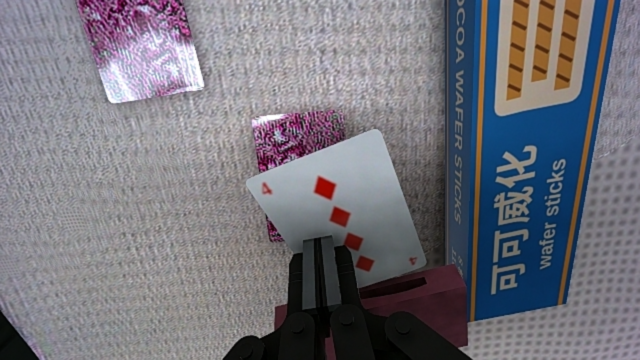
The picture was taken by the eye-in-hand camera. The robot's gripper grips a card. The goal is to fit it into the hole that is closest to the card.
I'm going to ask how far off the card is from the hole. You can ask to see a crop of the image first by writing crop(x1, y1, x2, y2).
crop(270, 110, 520, 360)
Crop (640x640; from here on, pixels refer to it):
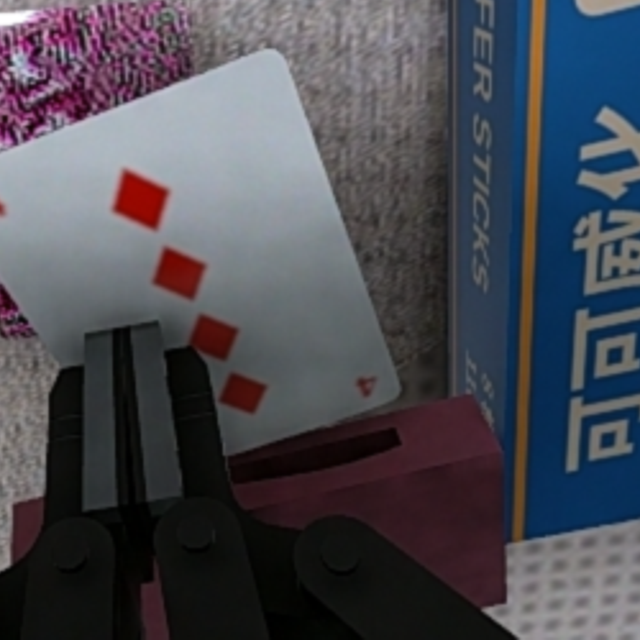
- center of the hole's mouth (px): (253, 473)
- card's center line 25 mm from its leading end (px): (231, 367)
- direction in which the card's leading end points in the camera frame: [0.39, 0.73, 0.56]
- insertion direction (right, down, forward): [0.27, 0.77, 0.58]
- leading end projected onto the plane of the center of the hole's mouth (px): (274, 456)
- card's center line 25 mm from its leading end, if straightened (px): (248, 362)
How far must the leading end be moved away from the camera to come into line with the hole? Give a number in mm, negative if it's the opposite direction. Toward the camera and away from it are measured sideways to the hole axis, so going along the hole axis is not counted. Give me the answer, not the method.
-2.5
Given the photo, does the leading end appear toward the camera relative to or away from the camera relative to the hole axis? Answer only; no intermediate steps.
away
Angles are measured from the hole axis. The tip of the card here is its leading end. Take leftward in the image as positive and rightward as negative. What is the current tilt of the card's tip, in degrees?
-7.5°
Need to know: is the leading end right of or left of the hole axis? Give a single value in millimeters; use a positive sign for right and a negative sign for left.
5.3
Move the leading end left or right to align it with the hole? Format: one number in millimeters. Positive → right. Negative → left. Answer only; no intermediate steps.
-5.3
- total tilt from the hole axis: 7.5°
